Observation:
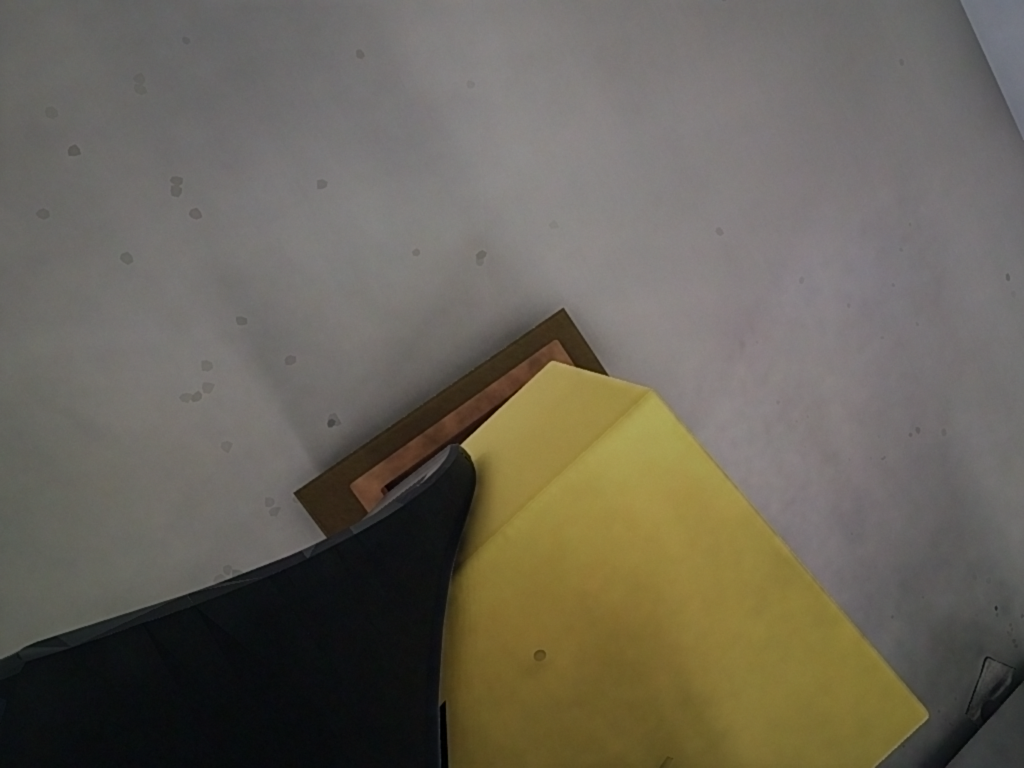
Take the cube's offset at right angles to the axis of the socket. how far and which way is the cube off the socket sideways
1 mm left
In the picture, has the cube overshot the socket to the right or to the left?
It has overshot to the left.
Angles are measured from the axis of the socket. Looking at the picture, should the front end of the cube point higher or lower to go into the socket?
lower
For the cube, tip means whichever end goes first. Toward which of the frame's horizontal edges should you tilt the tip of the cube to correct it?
Toward the bottom edge
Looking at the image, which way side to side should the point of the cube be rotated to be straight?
Left
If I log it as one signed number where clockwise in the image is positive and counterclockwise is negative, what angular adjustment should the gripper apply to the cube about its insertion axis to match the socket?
8.5°
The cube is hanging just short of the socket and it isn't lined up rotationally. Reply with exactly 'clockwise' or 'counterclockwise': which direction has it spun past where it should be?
counterclockwise
